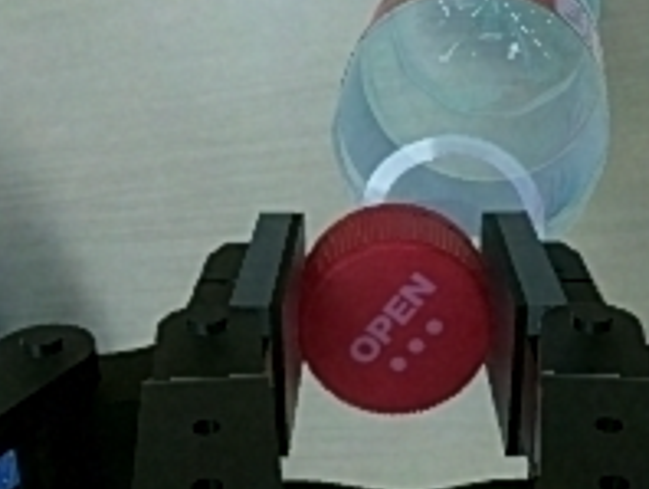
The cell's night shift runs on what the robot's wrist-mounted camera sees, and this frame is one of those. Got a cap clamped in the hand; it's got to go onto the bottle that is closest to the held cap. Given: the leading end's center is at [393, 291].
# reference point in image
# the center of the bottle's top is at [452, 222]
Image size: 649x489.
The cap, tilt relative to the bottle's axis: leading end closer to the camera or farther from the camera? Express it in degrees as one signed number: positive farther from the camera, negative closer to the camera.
11

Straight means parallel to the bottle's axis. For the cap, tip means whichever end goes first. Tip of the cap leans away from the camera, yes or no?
Yes

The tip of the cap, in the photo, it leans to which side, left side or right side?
left

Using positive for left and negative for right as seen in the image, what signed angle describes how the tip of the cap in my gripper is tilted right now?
7°

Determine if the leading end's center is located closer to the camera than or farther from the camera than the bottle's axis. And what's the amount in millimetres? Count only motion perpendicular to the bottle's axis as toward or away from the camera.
1 mm farther

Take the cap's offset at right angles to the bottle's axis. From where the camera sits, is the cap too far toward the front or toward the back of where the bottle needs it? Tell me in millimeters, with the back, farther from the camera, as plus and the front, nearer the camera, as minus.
+1 mm
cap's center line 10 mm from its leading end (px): [394, 319]
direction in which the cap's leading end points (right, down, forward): [0.02, -0.29, 0.96]
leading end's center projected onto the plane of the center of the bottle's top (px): [413, 219]
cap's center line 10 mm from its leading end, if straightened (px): [383, 328]
